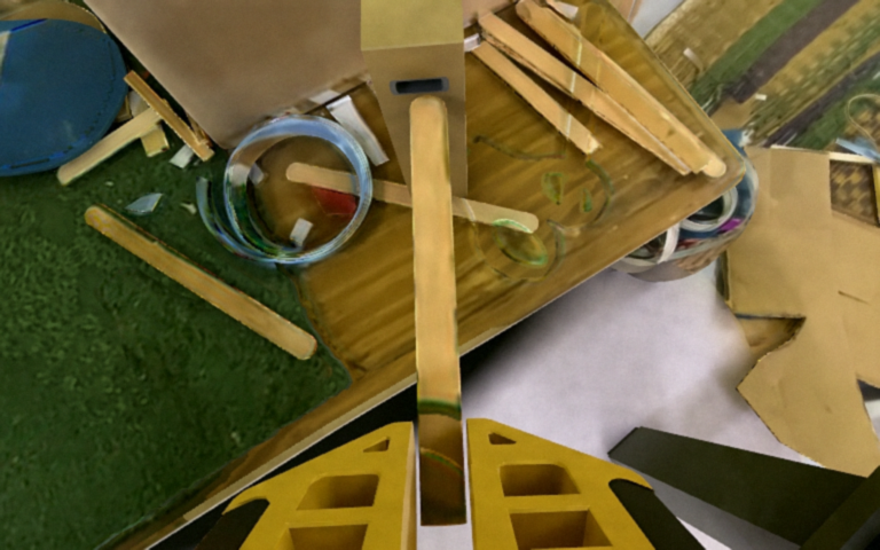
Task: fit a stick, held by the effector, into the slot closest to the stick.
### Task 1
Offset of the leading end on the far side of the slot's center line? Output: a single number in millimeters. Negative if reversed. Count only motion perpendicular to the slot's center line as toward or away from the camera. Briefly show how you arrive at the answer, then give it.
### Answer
Leading end at (427, 96), slot at (419, 86)
Gap along the axis ≈ 3.5 mm
Pushed straight in, it lands at (427, 84)
Its miss has a component of 1.4 px closer to the camera
Scale that way ≈ 2.49 px/mm
Offset = 1.4 / 2.49 = 0.6 mm
Final answer: -0.6

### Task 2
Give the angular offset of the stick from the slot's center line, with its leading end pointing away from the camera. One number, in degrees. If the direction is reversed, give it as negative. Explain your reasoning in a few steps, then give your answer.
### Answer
Leading end at (427, 96)
50 mm back along its center line: (434, 282)
If it were straight, that would be at (433, 282)
The difference has a component of 0.3 px farther from the camera
At about 0.95 px/mm, that's 0.3 / 0.95 = 0.3 mm
Its tail end leans asin(0.3 / 50) = 0° that way
Final answer: 0

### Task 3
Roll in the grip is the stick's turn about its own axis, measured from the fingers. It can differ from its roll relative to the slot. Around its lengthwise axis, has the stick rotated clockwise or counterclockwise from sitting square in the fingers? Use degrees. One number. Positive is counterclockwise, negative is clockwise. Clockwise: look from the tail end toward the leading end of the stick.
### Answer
-3

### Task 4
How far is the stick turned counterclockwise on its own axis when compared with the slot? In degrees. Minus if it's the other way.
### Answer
-7
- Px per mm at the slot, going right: 3.8
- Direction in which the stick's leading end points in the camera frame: [-0.04, -0.97, 0.23]
